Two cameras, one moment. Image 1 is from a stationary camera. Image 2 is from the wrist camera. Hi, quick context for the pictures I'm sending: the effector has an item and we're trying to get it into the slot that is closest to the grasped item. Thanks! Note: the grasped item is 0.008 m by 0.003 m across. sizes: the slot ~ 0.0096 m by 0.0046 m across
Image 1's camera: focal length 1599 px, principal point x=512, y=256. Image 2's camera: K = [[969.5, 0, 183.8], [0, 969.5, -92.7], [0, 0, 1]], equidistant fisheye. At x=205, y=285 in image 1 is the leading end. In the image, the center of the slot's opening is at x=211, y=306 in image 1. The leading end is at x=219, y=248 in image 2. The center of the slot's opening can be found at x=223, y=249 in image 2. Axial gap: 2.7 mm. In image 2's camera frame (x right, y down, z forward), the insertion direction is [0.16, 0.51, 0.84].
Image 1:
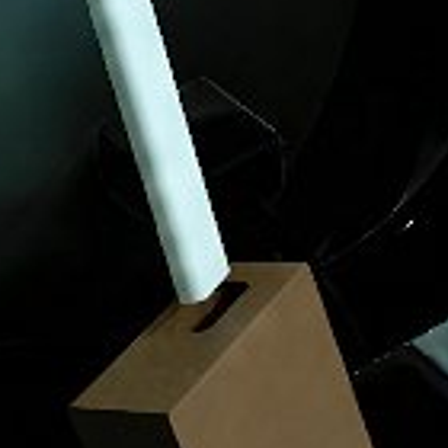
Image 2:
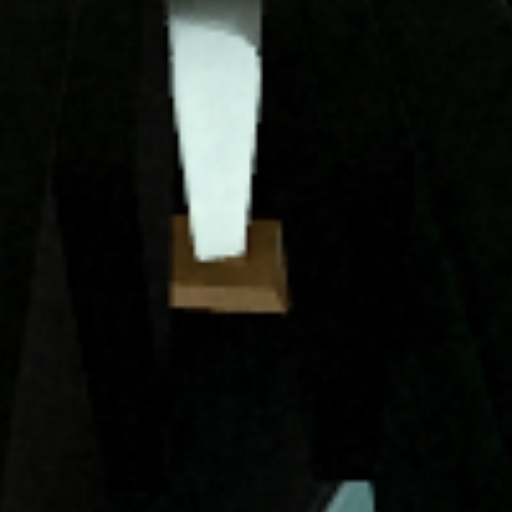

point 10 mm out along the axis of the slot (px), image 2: x=215, y=237
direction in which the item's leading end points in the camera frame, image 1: [0.20, 0.90, 0.38]
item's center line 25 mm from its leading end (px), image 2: x=218, y=213
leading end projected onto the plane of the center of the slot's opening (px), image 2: x=221, y=251

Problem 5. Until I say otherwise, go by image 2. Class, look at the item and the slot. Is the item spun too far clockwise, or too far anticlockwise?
anticlockwise

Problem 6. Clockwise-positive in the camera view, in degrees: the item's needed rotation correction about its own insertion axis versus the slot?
13°
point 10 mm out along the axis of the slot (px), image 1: x=179, y=222
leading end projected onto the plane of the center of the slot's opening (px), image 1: x=213, y=308
